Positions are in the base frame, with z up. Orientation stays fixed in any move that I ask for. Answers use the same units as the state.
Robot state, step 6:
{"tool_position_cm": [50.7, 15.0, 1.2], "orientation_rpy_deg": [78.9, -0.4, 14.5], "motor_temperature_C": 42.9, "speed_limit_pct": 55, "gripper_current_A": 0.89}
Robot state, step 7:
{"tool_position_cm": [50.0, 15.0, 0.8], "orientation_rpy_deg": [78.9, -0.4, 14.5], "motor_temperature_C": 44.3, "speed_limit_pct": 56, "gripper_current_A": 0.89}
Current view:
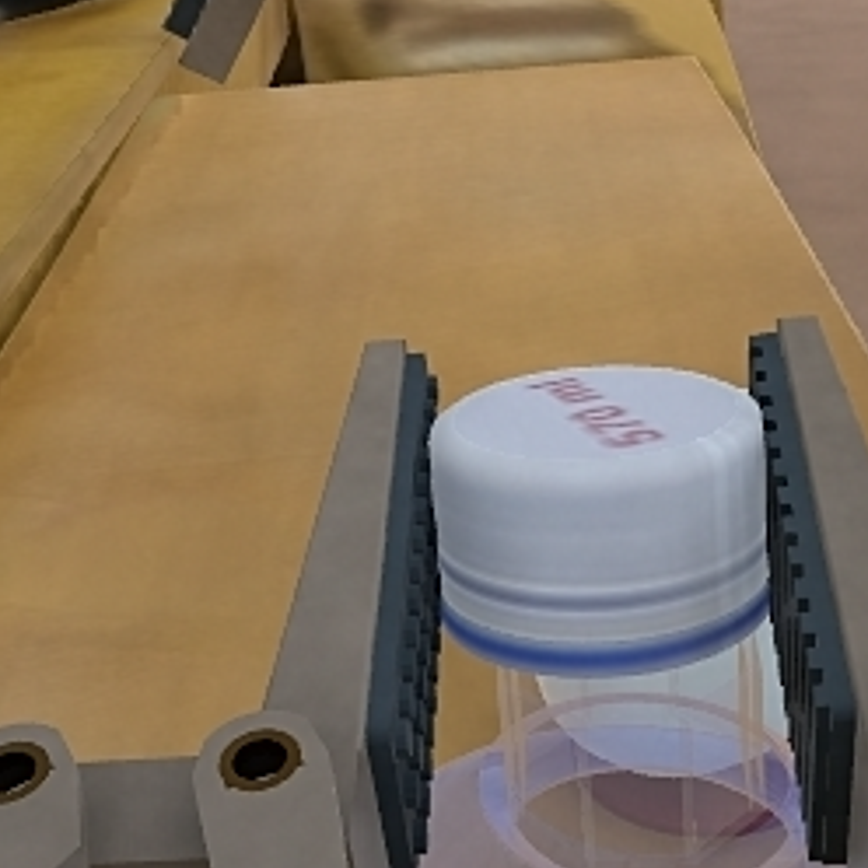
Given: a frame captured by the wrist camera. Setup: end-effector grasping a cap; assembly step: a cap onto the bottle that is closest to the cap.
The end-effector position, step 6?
[50.7, 15.0, 1.2]
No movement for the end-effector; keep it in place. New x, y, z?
[50.0, 15.0, 0.8]
